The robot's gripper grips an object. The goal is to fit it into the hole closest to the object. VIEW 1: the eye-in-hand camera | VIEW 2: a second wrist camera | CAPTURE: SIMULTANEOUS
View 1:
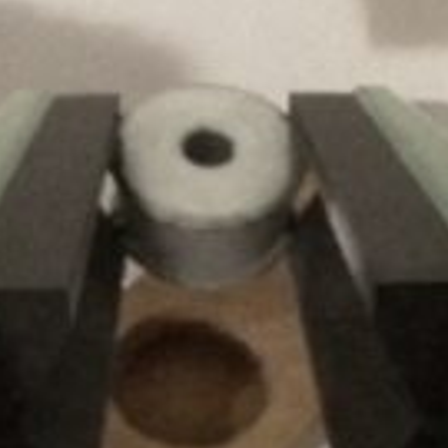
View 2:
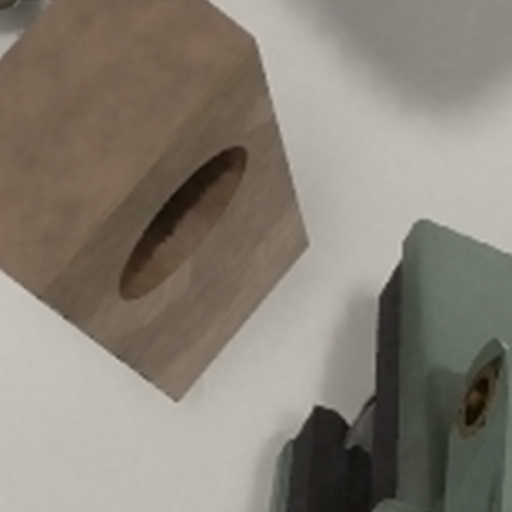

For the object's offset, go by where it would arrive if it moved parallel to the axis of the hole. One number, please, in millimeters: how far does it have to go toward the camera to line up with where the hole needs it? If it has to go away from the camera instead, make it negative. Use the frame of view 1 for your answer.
+2.9 mm

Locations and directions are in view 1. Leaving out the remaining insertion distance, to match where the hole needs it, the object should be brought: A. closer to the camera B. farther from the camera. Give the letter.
A
